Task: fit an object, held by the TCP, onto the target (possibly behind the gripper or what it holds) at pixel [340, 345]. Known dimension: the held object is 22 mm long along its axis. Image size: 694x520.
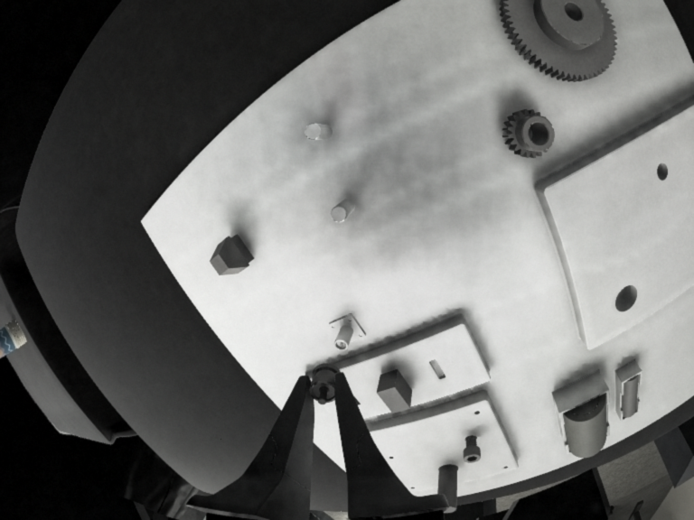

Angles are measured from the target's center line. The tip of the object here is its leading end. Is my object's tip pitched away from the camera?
Yes.
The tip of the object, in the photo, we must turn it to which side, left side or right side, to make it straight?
right
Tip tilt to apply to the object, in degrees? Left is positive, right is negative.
-7°
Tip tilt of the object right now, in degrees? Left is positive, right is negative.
+7°
